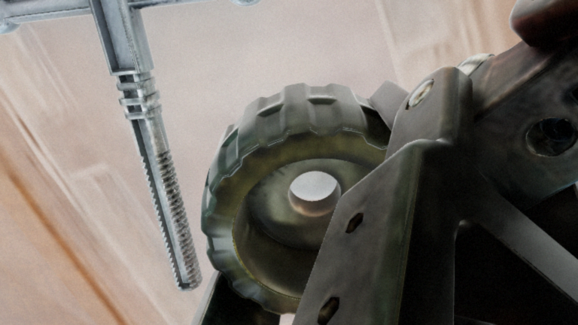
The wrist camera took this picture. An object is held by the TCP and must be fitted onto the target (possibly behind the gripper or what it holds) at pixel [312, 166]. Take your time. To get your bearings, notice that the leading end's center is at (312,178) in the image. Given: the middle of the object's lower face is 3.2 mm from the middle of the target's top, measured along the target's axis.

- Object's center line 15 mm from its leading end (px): (315,204)
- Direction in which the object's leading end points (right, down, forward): [-0.01, -0.44, 0.90]
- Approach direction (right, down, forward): [0.08, -0.37, 0.93]
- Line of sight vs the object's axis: 28°
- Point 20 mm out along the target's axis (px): (310,194)
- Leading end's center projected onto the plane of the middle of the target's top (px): (312,174)
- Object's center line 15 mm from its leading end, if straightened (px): (311,200)

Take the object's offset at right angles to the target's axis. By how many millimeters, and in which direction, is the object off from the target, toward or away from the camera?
2.8 mm away from the camera

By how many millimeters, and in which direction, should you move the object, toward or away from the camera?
2.8 mm toward the camera

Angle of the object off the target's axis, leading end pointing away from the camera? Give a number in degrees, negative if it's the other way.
-4

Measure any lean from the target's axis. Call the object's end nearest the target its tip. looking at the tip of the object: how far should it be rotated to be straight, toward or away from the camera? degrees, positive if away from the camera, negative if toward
+4°

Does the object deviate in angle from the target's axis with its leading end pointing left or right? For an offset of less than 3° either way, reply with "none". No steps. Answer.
Left

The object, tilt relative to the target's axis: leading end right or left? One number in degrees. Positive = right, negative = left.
-5
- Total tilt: 7°
